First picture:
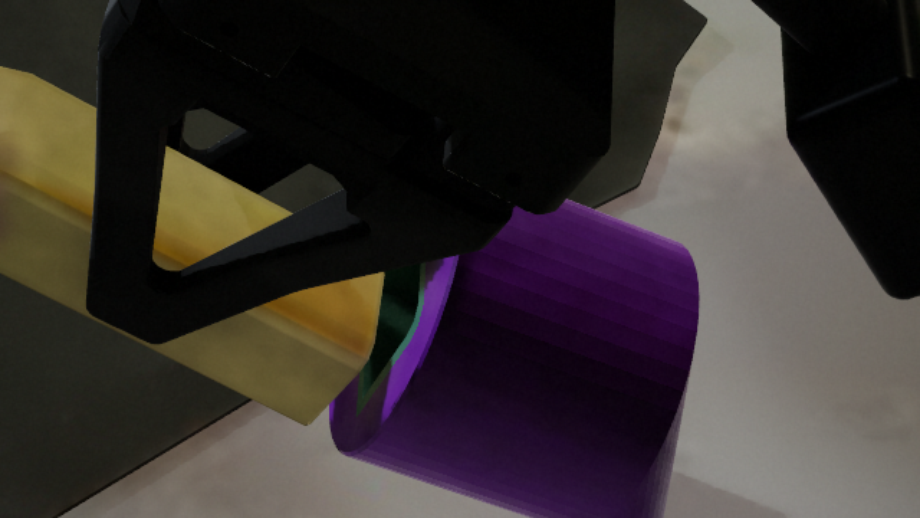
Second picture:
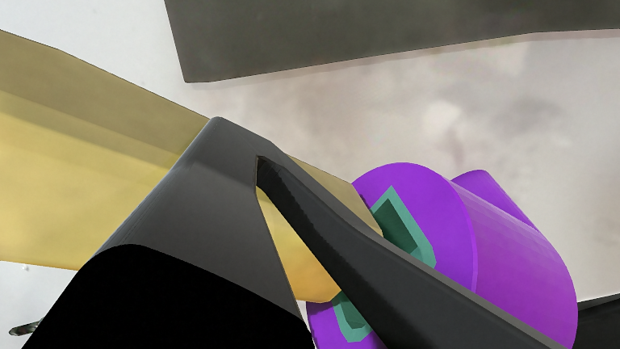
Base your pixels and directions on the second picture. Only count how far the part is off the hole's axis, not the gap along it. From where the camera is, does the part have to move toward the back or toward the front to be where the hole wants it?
front
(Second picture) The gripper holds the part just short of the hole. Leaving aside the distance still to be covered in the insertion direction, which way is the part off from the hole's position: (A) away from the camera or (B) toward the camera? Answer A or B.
A
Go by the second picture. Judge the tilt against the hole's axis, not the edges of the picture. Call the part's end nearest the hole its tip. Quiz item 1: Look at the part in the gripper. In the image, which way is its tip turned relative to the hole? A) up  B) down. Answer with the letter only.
A
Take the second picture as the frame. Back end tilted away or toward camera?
toward
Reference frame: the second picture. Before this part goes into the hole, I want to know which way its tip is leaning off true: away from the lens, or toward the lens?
Away from the lens
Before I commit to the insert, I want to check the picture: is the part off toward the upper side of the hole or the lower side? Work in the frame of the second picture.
It's off toward the upper side in the picture.
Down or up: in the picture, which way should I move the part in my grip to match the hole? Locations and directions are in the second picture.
down
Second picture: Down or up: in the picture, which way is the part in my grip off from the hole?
up
